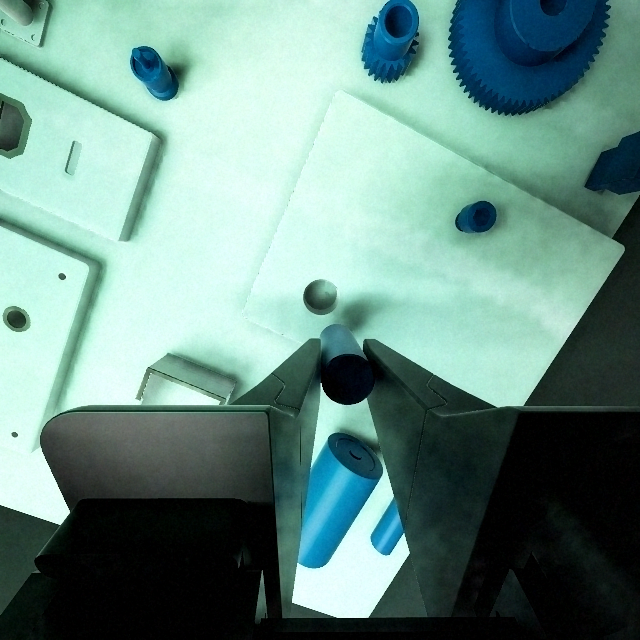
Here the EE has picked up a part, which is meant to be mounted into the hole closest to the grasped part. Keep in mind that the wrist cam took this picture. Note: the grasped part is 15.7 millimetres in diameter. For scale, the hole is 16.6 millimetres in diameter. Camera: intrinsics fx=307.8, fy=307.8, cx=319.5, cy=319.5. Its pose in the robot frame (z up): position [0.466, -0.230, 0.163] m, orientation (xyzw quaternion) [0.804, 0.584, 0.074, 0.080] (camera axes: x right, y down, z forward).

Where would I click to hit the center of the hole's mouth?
[321, 297]
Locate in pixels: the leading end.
[336, 341]
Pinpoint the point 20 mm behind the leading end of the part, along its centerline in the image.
[340, 353]
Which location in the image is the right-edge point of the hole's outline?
[339, 297]
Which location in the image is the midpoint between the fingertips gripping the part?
[338, 352]
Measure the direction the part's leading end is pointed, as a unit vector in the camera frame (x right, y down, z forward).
[-0.02, -0.17, 0.99]
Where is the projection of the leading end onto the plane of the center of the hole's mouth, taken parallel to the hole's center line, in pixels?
[334, 334]
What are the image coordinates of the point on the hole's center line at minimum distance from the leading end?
[322, 300]
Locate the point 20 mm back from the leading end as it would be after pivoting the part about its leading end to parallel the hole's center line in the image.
[340, 355]
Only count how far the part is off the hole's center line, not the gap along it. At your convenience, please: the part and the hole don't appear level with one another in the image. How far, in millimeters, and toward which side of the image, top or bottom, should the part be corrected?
Toward the top, 18 mm
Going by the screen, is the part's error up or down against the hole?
The error is down on the screen.
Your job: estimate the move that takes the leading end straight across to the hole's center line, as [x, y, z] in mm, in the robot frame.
[-19.3, -0.5, 0.0]
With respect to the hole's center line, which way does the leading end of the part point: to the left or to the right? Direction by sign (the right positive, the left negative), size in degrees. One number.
0
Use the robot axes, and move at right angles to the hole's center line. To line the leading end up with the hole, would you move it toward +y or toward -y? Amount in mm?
-y, 1 mm
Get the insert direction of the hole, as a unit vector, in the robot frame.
[0.00, 0.00, -1.00]
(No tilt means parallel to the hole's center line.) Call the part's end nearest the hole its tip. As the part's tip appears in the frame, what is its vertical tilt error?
Tip tilted down
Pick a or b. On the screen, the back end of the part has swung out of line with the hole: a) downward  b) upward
b
